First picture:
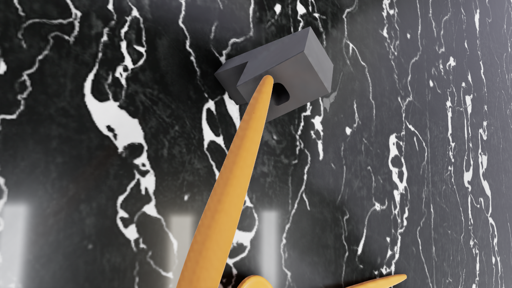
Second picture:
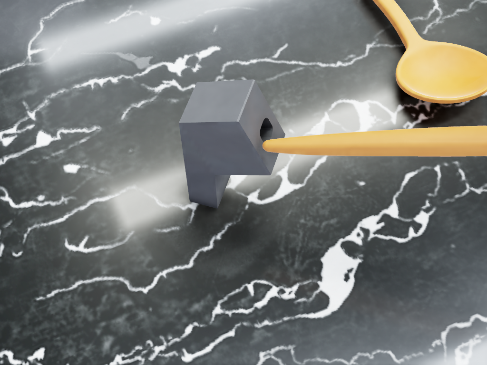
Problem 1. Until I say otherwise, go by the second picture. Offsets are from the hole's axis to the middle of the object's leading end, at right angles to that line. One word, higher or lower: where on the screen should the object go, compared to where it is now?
higher
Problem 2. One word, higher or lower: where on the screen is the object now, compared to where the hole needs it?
lower
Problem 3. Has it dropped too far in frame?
Yes
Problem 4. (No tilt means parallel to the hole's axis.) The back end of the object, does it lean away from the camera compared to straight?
Yes
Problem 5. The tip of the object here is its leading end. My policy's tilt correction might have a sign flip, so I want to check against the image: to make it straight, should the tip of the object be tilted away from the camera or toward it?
The tip should be tilted away from the camera.
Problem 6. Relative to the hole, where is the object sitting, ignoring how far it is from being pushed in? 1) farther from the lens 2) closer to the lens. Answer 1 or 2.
2
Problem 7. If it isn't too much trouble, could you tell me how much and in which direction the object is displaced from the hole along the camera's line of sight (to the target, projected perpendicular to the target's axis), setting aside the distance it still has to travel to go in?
7 mm toward the camera
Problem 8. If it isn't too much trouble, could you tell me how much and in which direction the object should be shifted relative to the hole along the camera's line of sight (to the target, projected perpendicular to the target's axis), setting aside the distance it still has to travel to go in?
7 mm away from the camera
